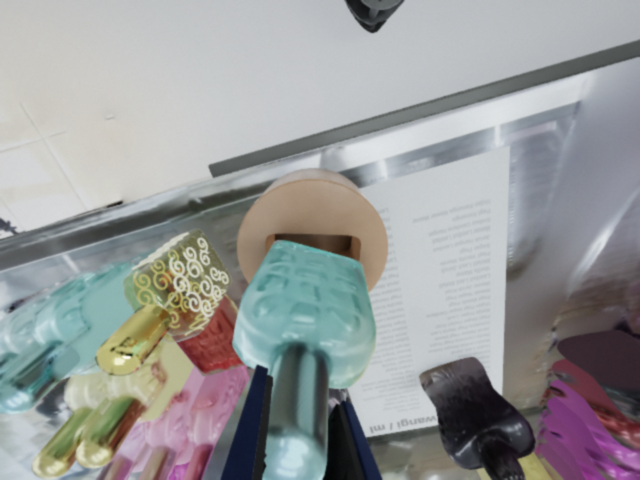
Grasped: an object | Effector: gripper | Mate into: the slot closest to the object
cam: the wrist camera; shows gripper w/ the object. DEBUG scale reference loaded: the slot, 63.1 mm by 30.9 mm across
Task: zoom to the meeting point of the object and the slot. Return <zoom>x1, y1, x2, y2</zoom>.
<zoom>150, 150, 480, 480</zoom>
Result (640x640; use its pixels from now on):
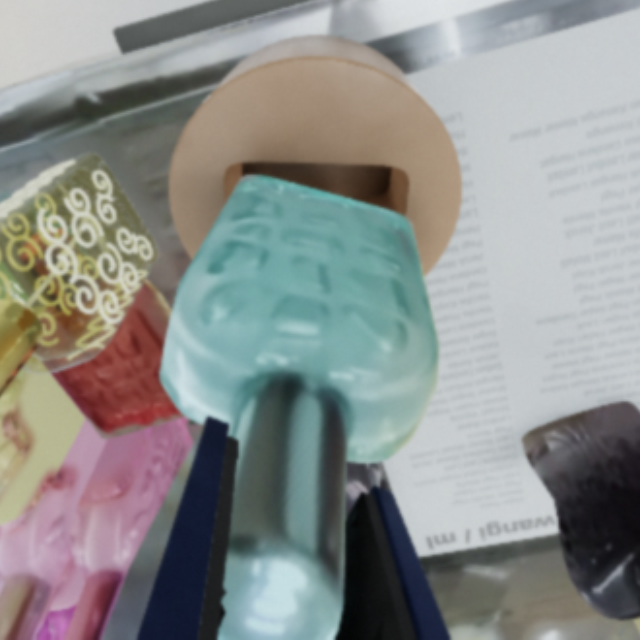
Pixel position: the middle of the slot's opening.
[316, 204]
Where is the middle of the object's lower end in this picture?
[319, 226]
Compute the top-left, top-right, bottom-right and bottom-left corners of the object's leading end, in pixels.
[242, 167], [416, 215], [390, 281], [226, 237]
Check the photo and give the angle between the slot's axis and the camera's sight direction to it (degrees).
26.6
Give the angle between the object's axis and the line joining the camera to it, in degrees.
28.5
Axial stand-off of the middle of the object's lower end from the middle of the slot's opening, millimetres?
5.6 mm
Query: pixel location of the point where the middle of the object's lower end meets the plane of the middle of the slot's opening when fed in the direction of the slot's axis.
[319, 218]
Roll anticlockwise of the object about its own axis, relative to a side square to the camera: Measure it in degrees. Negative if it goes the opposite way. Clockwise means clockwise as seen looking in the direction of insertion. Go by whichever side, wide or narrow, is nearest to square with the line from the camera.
-7.7
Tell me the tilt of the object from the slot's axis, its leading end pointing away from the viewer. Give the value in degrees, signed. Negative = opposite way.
0.9
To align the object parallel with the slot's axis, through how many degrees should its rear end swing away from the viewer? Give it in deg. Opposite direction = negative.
0.9
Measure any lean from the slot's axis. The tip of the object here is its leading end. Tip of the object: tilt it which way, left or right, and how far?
3.9° to the left
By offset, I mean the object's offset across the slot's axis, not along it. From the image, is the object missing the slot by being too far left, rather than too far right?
No
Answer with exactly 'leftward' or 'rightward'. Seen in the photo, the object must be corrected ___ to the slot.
leftward
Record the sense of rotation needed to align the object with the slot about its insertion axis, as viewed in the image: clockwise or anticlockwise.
anticlockwise
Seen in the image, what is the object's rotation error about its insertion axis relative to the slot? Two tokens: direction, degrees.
clockwise 13.5
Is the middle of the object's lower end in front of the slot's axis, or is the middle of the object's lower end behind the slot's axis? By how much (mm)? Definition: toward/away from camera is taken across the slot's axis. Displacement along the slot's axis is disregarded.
5.5 mm behind
